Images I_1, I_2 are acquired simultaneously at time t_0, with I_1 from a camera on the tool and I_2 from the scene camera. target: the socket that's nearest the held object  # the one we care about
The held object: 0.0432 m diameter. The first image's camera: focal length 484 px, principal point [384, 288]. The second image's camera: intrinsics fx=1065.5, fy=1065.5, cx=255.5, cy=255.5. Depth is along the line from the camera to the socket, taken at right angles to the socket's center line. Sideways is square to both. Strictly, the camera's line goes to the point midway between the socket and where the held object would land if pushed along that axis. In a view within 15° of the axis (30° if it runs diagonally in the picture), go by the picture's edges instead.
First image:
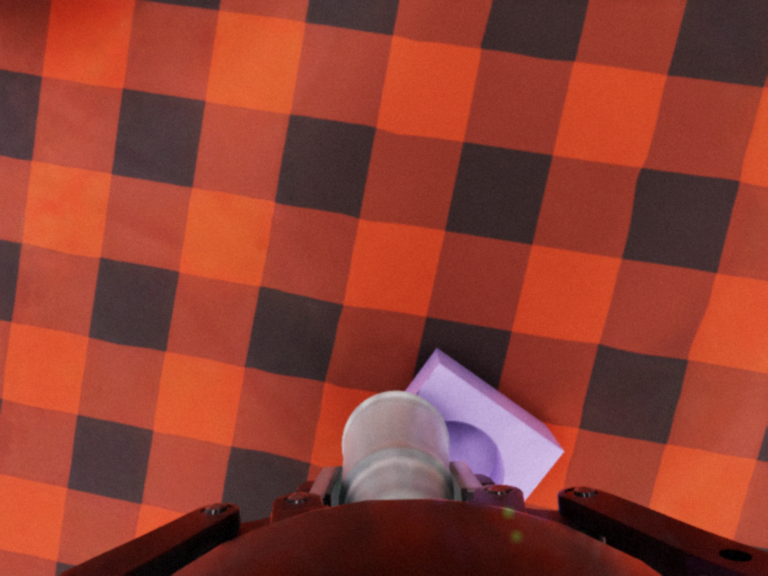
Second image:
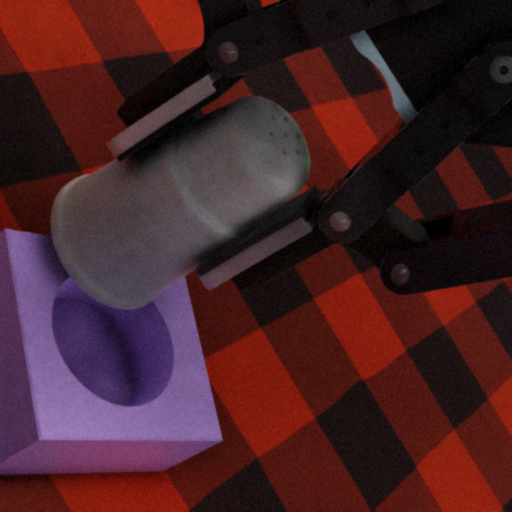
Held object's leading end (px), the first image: [395, 441]
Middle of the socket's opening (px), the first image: [451, 471]
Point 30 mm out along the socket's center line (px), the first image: [456, 511]
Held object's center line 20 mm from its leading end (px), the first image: [396, 464]
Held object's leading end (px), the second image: [108, 243]
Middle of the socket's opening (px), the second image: [115, 336]
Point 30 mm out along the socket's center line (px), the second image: [180, 293]
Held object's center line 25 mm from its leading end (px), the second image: [163, 209]
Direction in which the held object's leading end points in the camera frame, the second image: [-0.72, 0.38, 0.59]
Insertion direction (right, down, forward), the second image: [-0.68, 0.44, 0.59]
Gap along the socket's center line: 6.2 mm
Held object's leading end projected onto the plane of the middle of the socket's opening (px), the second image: [95, 252]
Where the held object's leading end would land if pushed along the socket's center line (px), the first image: [396, 435]
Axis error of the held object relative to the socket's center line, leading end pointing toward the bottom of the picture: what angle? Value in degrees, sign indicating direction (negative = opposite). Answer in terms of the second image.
-4.1
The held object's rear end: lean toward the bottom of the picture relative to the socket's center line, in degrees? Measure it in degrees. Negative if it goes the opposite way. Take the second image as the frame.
4.1
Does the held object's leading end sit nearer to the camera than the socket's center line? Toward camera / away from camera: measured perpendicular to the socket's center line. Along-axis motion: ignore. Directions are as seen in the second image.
No
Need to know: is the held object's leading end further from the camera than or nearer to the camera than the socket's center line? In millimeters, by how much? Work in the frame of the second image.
13.9 mm further
